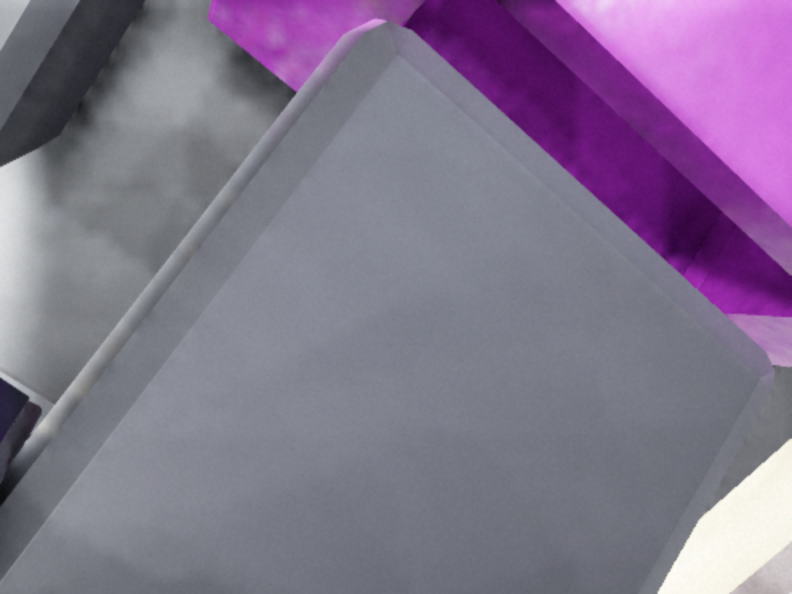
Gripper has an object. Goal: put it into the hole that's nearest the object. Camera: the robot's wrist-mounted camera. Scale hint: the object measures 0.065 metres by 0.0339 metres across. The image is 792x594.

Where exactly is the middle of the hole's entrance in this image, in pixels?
(586, 178)
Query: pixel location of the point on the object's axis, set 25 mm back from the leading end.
(430, 371)
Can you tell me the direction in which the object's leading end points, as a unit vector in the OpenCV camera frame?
[0.56, -0.80, 0.19]
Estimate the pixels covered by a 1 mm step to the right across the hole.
7.2
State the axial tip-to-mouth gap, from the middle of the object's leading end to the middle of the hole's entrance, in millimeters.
10.6 mm
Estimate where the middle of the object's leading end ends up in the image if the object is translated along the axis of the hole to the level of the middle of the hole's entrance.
(582, 145)
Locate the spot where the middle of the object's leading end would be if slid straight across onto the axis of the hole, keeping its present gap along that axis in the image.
(546, 239)
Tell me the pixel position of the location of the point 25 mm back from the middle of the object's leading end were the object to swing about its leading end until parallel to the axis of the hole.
(430, 373)
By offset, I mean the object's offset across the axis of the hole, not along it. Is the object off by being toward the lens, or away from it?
Toward the lens, 7.8 mm.
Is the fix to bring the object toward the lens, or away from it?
Away from the lens, 7.8 mm.
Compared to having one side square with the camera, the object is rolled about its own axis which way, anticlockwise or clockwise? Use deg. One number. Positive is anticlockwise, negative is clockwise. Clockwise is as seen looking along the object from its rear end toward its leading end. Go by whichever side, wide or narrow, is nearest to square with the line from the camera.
-21
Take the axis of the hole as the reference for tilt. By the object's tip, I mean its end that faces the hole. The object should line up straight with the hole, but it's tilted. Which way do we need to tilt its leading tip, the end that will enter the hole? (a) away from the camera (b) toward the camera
b
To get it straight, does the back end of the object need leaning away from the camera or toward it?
Away from the camera
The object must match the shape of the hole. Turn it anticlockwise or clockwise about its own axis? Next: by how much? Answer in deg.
0 degrees
